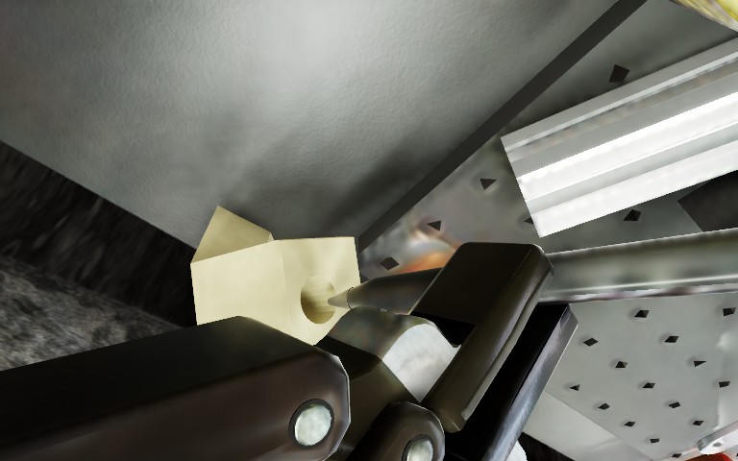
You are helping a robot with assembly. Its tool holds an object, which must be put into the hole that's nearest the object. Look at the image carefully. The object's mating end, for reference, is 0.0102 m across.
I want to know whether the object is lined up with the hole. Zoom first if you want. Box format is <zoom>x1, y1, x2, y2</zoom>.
<zoom>270, 230, 440, 400</zoom>
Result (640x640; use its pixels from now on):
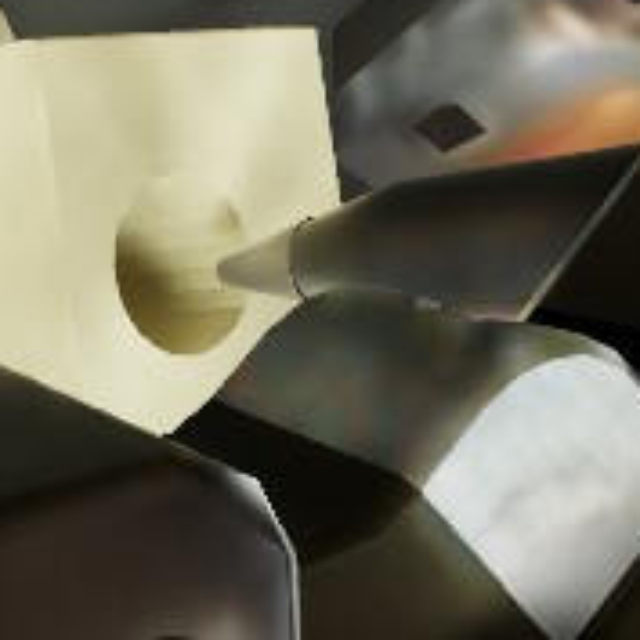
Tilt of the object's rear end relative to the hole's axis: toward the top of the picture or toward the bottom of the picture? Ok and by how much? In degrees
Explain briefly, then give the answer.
Leading end at (226, 270)
30 mm back along its center line: (537, 239)
If it were straight, that would be at (535, 235)
The difference has a component of 4.1 px toward the bottom of the picture
At about 15.42 px/mm, that's 4.1 / 15.42 = 0.3 mm
Its rear end leans asin(0.3 / 30) = 1° that way, so its leading end points toward the top of the picture
=> down, 1°
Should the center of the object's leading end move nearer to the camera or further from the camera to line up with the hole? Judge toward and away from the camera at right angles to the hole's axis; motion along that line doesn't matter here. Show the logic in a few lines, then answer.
Leading end at (226, 270), hole at (185, 264)
Gap along the axis ≈ 2.2 mm
Pushed straight in, it lands at (206, 272)
Its miss has a component of 20.8 px further from the camera
Scale that way ≈ 9.76 px/mm
Offset = 20.8 / 9.76 = 2.1 mm
=> nearer
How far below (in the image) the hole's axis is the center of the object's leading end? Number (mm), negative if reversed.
0.9
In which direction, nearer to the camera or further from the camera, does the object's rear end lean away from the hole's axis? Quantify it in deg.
0°
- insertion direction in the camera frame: [-0.73, 0.18, 0.66]
